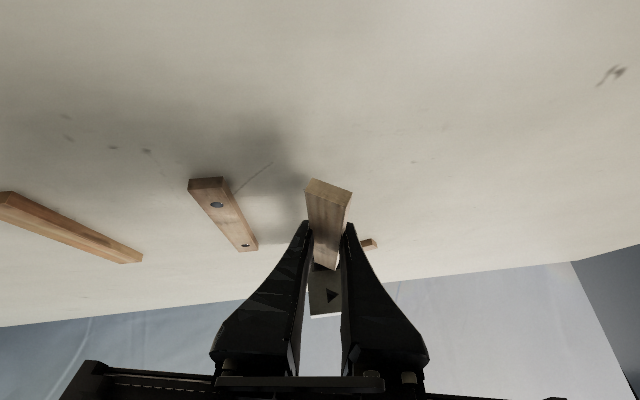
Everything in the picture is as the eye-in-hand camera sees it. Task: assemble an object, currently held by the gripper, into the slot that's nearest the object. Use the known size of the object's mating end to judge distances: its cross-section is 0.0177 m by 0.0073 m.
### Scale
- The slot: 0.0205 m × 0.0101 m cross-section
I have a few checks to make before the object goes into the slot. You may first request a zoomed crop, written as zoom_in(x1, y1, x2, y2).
zoom_in(270, 190, 370, 290)
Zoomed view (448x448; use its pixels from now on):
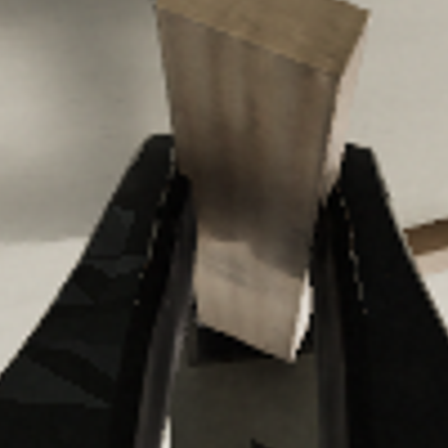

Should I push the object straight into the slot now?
No. Roll the object 31.0° counterclockwise, as seen from its rear end. Then guide it straight in.

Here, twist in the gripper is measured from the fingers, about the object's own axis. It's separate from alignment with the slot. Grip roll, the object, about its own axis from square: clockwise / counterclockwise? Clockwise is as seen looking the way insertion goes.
clockwise

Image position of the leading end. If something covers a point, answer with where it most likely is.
(252, 323)

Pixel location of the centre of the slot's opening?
(254, 323)

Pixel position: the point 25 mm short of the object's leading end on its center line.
(253, 282)

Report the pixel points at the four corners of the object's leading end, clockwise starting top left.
(214, 284), (307, 324), (291, 363), (197, 321)

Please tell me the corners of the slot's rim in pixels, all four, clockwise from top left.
(193, 302), (308, 288), (316, 346), (199, 359)

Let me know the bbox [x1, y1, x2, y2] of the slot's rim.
[193, 288, 316, 359]

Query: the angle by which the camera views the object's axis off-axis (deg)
14.0

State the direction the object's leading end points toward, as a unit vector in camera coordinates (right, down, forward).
[0.01, 0.47, 0.88]

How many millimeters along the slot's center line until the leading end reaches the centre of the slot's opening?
Unclear from nearly end-on: about 0 to 13 mm. A side view would settle it.

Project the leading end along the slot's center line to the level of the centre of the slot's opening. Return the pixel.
(252, 324)
